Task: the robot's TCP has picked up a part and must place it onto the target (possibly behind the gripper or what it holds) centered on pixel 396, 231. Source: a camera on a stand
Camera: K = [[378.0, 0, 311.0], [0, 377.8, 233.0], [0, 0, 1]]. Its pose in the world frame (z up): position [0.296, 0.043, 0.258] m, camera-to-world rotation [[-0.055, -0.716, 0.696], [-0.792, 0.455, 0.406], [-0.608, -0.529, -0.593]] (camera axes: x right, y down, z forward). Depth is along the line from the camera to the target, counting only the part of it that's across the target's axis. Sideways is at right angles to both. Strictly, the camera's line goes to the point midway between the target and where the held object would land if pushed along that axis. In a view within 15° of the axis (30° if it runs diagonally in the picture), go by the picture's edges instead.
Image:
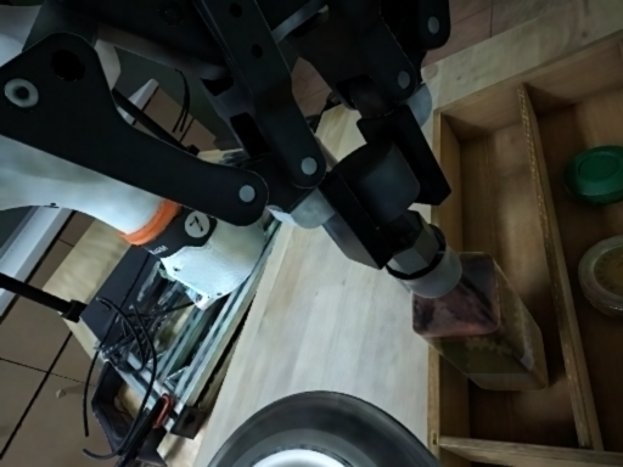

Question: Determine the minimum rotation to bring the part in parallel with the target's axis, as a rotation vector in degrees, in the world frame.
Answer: [-2, -16, 0]
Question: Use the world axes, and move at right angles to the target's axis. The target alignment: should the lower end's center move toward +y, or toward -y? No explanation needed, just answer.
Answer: +y
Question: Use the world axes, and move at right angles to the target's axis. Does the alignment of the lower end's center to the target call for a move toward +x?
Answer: yes
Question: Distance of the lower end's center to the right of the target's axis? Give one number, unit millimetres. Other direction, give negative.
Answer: +3.4
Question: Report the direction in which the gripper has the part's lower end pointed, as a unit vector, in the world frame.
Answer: [-0.27, 0.03, -0.96]
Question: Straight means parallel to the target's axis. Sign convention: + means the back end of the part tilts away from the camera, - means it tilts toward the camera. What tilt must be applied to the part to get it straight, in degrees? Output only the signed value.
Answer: -15
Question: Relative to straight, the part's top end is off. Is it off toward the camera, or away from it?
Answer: away
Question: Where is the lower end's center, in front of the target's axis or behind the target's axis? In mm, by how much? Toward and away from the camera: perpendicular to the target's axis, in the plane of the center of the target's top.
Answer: 2.2 mm in front
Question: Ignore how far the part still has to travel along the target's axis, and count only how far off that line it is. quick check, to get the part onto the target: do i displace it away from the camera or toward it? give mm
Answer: away from the camera, 2.2 mm
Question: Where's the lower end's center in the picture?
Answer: [384, 203]
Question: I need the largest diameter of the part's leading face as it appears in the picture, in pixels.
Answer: 78
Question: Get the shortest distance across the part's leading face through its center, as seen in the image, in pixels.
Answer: 34
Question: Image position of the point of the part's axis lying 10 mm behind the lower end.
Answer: [369, 181]
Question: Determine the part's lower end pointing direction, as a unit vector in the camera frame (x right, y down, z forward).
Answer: [0.58, 0.72, 0.39]
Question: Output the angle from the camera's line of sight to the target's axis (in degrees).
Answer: 45
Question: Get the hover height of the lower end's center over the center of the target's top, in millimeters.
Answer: 16.4
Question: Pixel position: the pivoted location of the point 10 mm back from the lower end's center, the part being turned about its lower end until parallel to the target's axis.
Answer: [369, 186]
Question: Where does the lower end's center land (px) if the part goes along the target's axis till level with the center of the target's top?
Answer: [406, 228]
